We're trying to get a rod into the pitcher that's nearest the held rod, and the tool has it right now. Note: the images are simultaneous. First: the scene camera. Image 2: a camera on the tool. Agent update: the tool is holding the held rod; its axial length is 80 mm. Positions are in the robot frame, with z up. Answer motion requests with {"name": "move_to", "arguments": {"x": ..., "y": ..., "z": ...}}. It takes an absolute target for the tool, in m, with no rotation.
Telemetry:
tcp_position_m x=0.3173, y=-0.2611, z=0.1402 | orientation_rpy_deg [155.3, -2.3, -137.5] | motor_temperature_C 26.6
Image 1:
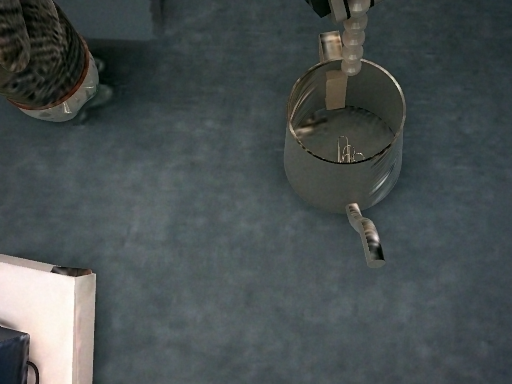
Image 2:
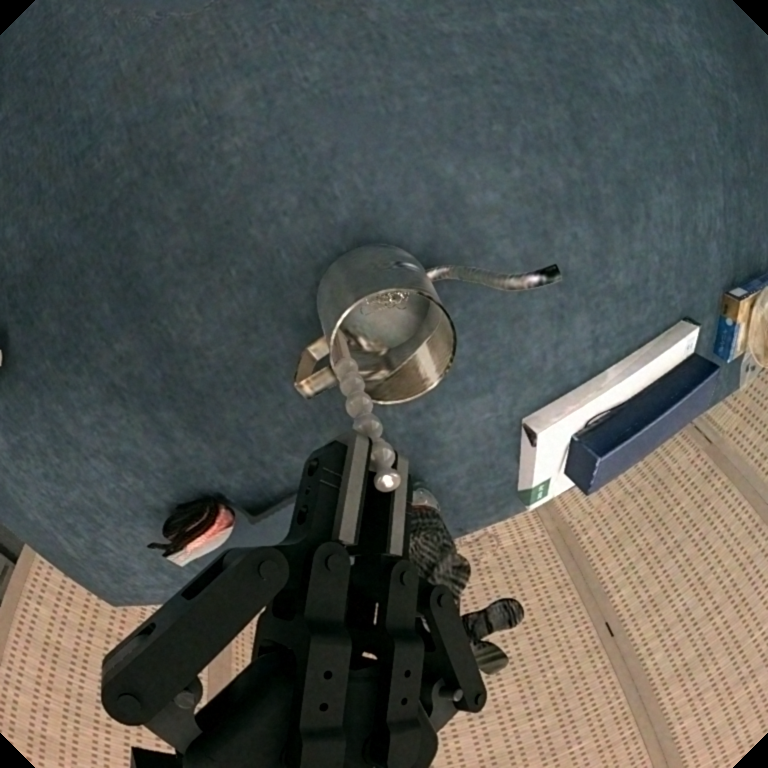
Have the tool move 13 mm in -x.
{"name": "move_to", "arguments": {"x": 0.3043, "y": -0.2611, "z": 0.1402}}
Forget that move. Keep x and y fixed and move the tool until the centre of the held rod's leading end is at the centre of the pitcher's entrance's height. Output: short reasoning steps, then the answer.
Now at x=0.3173, y=-0.2611, z=0.1402
Move by x=0.0000, y=0.0000, z=-0.0010
x: 0.3173 + 0.0000 = 0.3173
y: -0.2611 + 0.0000 = -0.2611
z: 0.1402 - 0.0010 = 0.1392
Answer: {"name": "move_to", "arguments": {"x": 0.3173, "y": -0.2611, "z": 0.1392}}
